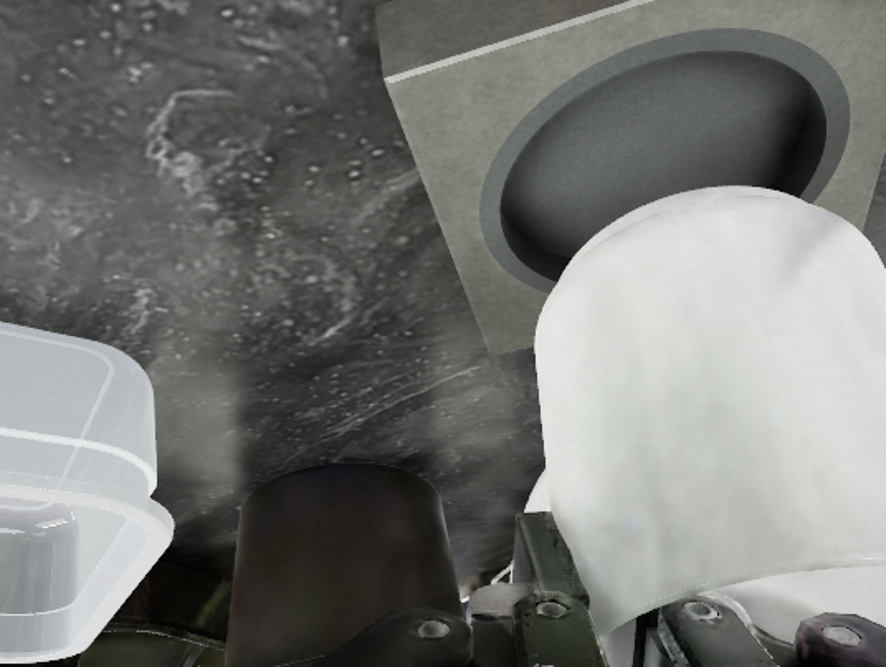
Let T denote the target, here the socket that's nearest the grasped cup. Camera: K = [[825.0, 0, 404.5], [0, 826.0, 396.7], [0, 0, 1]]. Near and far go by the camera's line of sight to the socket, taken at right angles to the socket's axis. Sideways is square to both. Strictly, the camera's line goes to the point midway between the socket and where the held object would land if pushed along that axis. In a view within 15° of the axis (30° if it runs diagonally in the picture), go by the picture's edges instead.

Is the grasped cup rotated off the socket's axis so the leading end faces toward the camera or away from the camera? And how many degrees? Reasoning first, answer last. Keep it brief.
If it were straight, the grasped cup would be seen about 57° from end-on
It's seen about 48° from end-on
Its rear end leans 57 - 48 = 9° toward the camera, so its leading end points away from the camera
Final answer: 9° away
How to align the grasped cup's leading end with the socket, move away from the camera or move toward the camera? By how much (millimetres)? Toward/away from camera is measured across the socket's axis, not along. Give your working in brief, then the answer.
Leading end at (691, 296), socket at (657, 189)
Gap along the axis ≈ 23.6 mm
Pushed straight in, it lands at (666, 222)
Its miss has a component of 33.9 px away from the camera
Scale that way ≈ 2.57 px/mm
Offset = 33.9 / 2.57 = 13.2 mm
Final answer: 13.2 mm toward
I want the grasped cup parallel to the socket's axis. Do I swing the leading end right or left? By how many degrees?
2° left
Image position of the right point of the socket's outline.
(826, 122)
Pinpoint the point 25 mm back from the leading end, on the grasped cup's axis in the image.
(714, 376)
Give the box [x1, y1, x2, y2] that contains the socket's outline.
[499, 51, 825, 289]
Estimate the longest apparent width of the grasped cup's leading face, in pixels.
298
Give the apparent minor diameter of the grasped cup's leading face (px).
190
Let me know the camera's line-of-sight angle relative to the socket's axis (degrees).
50
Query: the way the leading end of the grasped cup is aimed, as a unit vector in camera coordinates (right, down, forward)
[0.01, -0.79, 0.62]
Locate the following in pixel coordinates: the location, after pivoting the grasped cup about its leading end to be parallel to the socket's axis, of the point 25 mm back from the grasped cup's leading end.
(721, 384)
